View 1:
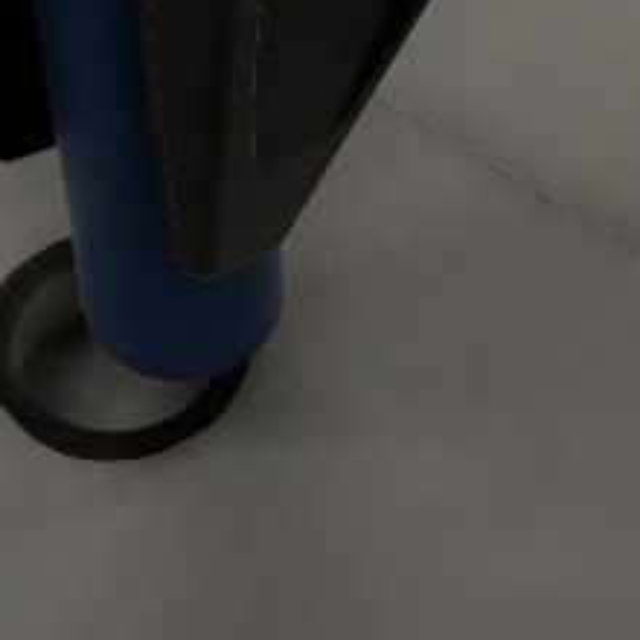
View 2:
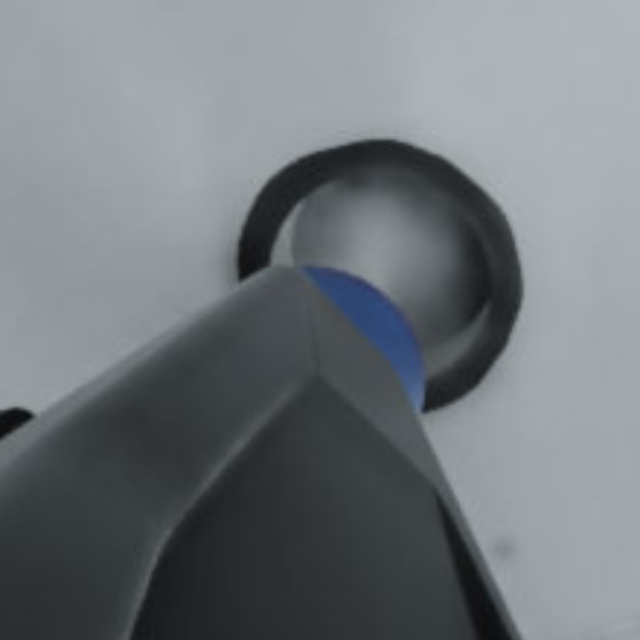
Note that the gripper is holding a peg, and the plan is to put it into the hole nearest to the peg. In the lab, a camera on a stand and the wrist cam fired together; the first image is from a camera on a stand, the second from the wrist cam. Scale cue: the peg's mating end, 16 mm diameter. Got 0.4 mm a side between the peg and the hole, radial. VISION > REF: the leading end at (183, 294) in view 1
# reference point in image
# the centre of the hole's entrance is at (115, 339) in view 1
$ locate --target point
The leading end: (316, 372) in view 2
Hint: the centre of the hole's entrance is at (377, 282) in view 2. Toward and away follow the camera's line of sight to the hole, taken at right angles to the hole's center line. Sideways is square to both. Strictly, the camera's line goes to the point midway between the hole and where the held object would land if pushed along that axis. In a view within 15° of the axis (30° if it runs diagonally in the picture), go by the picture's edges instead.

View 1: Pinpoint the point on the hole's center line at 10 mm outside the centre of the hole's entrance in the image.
(113, 270)
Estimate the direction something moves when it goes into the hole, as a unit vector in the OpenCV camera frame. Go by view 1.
[-0.03, 0.65, 0.76]
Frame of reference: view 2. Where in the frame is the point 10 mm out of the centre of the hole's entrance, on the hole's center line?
(355, 324)
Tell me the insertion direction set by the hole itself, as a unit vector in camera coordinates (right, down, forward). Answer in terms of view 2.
[0.20, -0.29, 0.93]
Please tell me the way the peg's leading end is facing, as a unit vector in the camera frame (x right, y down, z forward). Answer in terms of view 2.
[0.22, -0.23, 0.95]
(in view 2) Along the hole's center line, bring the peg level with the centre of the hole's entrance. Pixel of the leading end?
(336, 337)
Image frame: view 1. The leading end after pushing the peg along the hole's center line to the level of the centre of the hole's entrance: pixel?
(183, 348)
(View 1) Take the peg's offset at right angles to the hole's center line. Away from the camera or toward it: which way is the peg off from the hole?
toward
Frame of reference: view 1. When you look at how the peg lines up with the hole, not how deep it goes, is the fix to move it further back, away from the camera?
Yes
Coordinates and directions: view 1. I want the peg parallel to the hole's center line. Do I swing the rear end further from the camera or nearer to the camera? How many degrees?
3° further
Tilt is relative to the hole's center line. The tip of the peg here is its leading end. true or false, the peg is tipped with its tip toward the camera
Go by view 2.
false
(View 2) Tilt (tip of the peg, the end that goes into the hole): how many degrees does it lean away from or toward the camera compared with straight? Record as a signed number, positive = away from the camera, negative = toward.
3°
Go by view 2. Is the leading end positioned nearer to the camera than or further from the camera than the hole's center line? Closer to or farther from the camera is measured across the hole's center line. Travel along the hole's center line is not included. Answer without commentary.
further
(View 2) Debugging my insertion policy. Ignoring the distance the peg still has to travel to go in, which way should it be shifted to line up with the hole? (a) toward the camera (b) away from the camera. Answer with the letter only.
a
